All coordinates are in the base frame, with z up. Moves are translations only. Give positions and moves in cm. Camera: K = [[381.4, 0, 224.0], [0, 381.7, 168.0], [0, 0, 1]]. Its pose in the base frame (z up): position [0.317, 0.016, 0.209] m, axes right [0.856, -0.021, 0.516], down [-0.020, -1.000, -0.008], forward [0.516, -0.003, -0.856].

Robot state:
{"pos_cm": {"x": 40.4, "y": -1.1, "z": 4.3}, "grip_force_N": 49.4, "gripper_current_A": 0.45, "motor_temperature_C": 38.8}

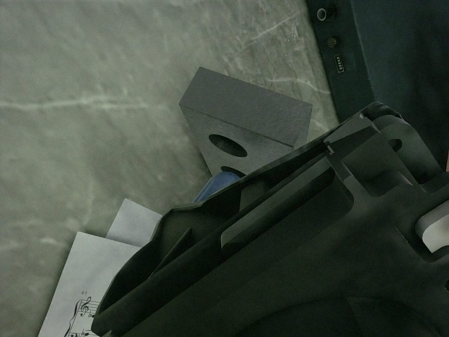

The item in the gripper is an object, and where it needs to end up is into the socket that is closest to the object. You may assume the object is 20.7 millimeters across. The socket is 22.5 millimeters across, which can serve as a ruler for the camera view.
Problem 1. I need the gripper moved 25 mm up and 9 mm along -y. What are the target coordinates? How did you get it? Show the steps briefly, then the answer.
Now at {"x": 40.4, "y": -1.1, "z": 4.3}
Move by {"x": 0.0, "y": -0.9, "z": 2.5}
x: 40.4 + 0.0 = 40.4
y: -1.1 - 0.9 = -2.0
z: 4.3 + 2.5 = 6.8
So: {"x": 40.4, "y": -2.0, "z": 6.8}
